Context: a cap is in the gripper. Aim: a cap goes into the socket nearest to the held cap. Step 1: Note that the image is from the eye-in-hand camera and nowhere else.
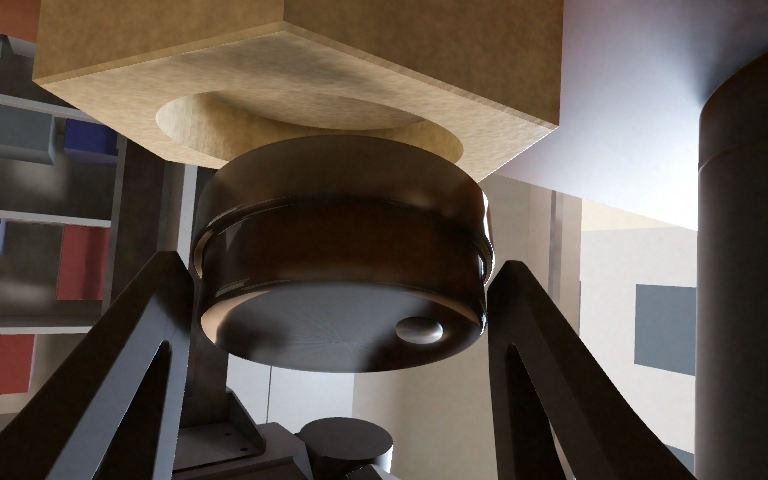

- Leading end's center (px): x=347, y=234
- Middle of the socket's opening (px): x=317, y=148
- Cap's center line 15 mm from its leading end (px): x=345, y=297
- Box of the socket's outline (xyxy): [156, 89, 463, 179]
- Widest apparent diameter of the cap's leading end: 292 px
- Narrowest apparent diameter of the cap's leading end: 157 px
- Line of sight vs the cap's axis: 59°
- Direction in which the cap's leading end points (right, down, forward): [-0.02, -0.86, 0.51]
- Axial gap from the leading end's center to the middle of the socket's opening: 19 mm
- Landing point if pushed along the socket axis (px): x=353, y=152

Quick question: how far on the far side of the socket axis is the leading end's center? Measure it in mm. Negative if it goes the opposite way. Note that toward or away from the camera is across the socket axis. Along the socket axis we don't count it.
0

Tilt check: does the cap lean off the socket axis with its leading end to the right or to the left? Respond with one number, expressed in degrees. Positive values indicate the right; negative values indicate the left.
-1

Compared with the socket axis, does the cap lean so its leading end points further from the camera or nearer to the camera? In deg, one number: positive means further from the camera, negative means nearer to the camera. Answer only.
27
